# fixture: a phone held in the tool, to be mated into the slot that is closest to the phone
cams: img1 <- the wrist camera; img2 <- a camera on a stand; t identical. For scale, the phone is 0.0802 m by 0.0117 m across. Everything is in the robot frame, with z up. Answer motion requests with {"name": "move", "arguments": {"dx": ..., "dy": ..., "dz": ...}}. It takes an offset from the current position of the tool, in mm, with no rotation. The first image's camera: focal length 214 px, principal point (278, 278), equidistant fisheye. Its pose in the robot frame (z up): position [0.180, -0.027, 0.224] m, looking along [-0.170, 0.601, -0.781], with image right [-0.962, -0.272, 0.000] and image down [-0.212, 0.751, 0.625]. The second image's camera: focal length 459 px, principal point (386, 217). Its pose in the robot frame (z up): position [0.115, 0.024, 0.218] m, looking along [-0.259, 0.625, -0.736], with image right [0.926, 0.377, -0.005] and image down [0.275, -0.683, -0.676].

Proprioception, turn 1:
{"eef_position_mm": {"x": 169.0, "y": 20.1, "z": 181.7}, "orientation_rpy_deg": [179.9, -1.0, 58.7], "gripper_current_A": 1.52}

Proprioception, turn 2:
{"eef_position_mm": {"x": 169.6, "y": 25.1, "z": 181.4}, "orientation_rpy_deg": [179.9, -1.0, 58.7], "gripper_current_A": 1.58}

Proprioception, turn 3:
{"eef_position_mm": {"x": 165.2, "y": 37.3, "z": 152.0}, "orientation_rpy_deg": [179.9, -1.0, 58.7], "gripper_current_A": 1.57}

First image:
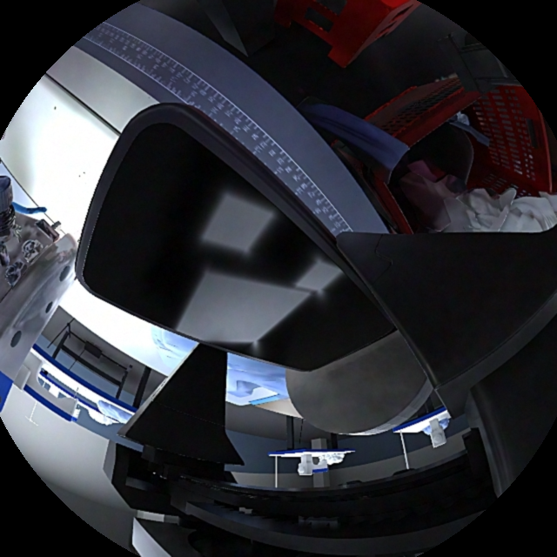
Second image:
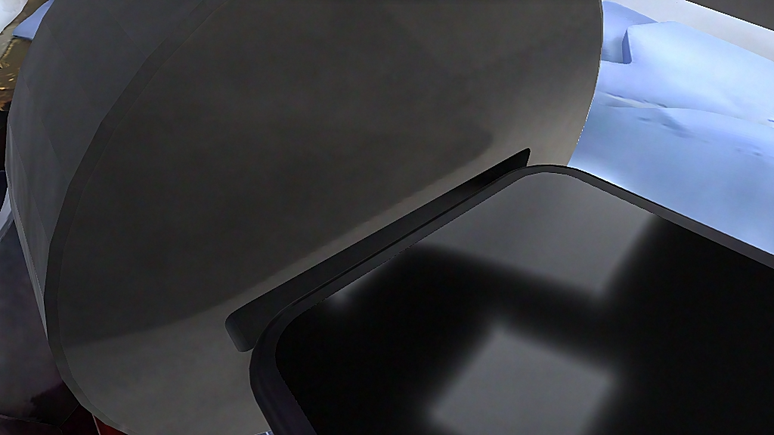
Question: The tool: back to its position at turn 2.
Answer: {"name": "move", "arguments": {"dx": 4.4, "dy": -12.2, "dz": 29.4}}
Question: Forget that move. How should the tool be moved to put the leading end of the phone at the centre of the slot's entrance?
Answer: {"name": "move", "arguments": {"dx": -3.7, "dy": 5.4, "dz": -4.6}}
